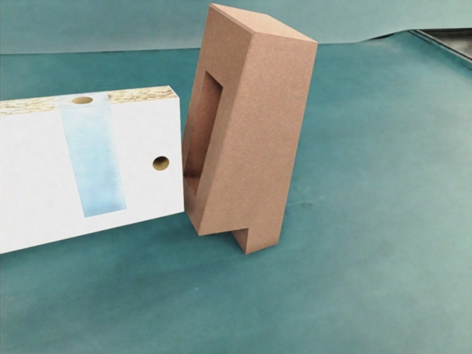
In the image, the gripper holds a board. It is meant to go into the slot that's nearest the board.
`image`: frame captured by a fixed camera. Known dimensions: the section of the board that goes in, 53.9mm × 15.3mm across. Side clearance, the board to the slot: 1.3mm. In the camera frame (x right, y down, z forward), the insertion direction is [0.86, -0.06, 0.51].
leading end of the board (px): (176, 151)
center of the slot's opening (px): (200, 137)
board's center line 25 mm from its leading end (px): (117, 161)
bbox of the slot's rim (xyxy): [183, 69, 223, 197]
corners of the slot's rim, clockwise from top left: (205, 69), (223, 87), (195, 197), (183, 175)
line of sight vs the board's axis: 77°
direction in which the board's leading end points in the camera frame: [0.91, -0.19, 0.37]
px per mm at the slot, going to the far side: 0.9
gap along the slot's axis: 12.8 mm
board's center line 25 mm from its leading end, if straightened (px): (117, 153)
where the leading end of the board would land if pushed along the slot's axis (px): (203, 151)

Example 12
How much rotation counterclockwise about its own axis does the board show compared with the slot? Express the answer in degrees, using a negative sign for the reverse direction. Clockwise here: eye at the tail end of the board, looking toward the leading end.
+7

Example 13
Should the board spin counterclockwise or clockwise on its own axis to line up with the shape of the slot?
clockwise

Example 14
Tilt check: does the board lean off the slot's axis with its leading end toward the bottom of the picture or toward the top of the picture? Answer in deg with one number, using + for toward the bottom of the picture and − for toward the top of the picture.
-8

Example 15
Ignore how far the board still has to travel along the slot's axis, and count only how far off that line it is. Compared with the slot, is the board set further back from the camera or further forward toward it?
Further forward

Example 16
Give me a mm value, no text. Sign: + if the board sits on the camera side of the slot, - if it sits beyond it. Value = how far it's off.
2.9

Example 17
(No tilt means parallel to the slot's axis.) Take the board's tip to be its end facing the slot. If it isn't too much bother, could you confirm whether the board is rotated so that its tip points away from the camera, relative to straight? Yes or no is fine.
No
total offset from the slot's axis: 7.1 mm
